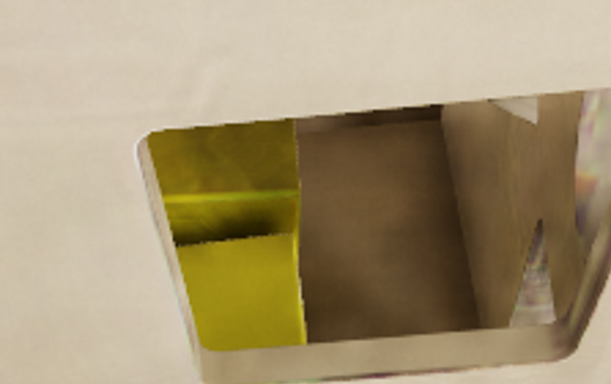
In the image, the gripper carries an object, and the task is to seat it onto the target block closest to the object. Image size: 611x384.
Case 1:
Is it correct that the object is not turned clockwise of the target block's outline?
Yes
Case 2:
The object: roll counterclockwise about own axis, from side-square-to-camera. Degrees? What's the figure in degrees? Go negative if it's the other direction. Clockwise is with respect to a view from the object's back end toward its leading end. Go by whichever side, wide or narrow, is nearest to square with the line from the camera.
7
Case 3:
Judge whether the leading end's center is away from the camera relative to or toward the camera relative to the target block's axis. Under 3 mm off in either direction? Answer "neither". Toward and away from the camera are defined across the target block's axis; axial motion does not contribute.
away
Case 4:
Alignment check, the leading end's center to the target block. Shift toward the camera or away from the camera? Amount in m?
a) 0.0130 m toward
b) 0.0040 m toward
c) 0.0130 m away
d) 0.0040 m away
b
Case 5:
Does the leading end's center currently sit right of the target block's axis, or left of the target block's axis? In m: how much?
left, 0.0002 m
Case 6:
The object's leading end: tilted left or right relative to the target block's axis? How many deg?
left, 1°
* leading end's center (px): (216, 292)
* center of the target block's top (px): (216, 252)
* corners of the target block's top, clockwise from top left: (120, 202), (302, 193), (297, 295), (142, 303)
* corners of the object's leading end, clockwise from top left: (113, 252), (293, 230), (305, 327), (152, 344)
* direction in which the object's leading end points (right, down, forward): [-0.06, -0.88, 0.48]
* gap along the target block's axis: 0.0056 m
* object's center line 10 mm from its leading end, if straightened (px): (218, 341)
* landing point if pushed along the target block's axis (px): (215, 266)
